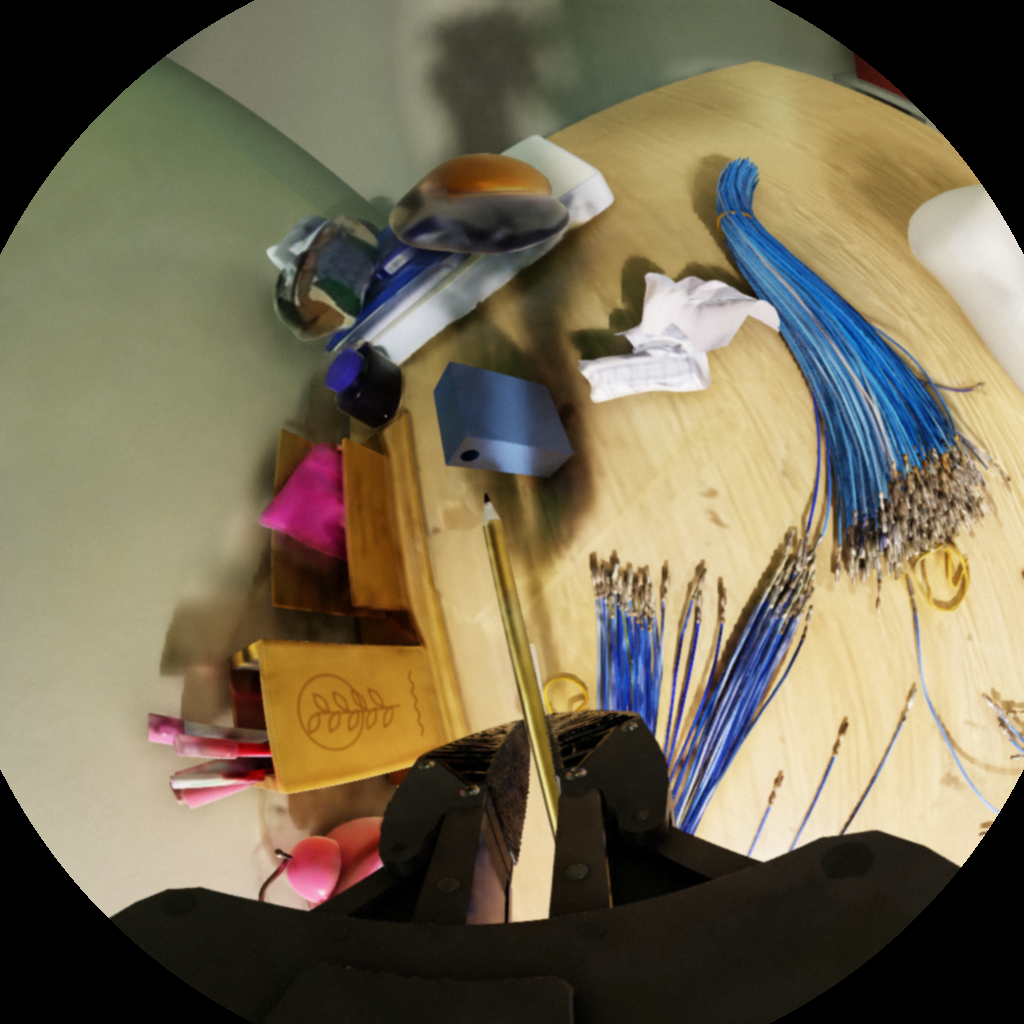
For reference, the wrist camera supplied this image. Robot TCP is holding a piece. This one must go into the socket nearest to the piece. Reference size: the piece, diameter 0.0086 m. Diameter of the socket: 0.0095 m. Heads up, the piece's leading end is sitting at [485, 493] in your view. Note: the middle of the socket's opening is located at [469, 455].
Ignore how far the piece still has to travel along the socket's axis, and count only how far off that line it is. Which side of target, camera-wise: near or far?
Near.
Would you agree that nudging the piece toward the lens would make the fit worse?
Yes
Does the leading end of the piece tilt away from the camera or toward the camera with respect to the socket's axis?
toward
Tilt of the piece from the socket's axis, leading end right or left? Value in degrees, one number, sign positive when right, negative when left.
1
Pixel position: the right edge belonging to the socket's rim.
[479, 453]
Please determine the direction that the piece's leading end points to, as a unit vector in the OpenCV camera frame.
[-0.21, -0.91, 0.36]
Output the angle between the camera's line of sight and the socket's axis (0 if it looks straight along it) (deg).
55 degrees
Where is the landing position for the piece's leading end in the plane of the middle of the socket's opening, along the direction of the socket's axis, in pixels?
[474, 447]
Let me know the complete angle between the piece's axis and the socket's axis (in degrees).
4 degrees
